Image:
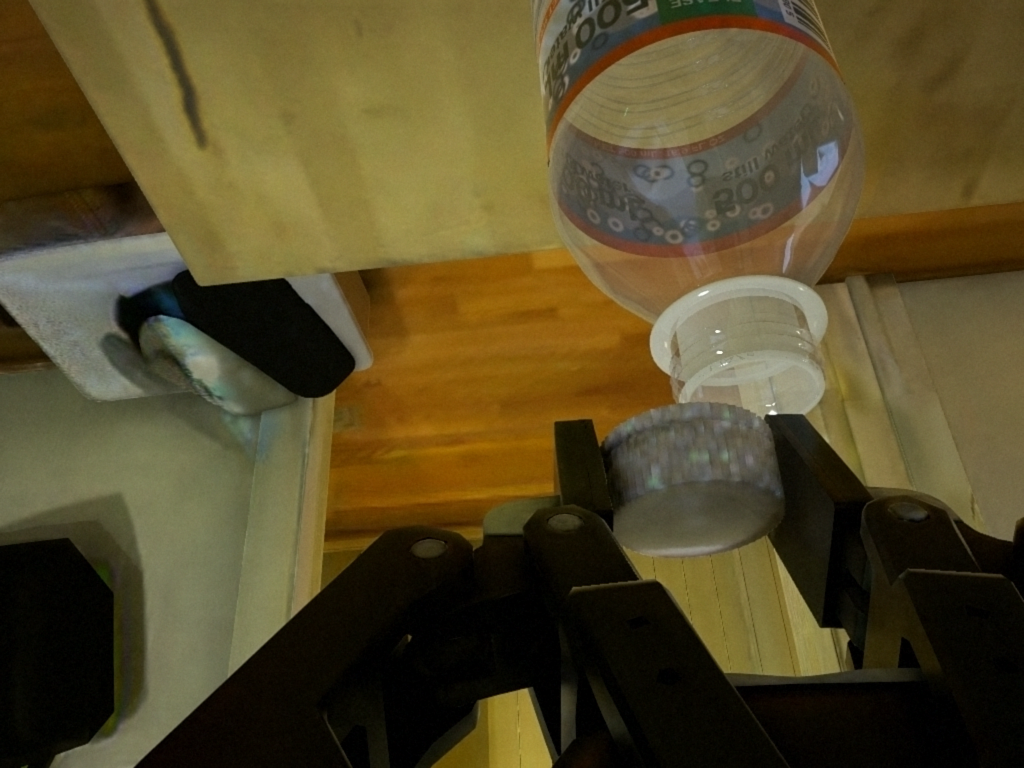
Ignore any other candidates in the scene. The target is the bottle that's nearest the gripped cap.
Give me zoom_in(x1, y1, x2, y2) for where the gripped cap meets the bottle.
zoom_in(430, 250, 930, 750)
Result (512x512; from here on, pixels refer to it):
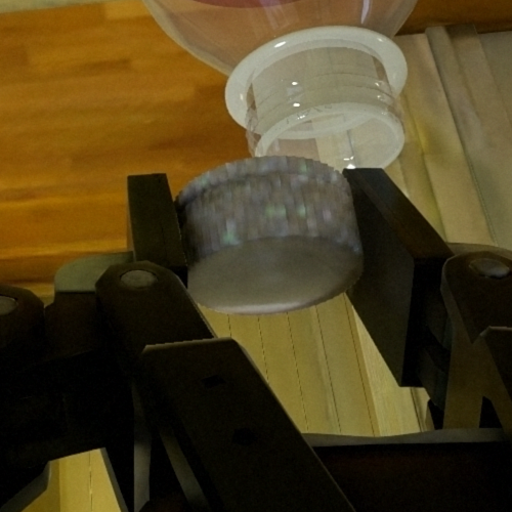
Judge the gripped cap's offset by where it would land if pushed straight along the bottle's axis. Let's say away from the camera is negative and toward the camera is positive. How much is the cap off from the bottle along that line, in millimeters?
-2.0 mm
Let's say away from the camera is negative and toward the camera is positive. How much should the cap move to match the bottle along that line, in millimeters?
+2.0 mm
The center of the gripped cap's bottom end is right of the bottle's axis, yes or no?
No
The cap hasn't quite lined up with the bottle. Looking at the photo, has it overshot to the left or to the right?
It has overshot to the left.
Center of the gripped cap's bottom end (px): x=259, y=202
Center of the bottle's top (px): x=329, y=152
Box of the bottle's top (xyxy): [255, 109, 404, 190]
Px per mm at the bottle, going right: 6.0
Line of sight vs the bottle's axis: 58°
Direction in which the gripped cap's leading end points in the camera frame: [-0.04, -0.82, 0.57]
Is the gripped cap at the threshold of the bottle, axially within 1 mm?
No
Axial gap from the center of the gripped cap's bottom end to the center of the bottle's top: 6.2 mm
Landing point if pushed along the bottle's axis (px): x=254, y=172
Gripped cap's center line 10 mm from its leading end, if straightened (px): x=268, y=254
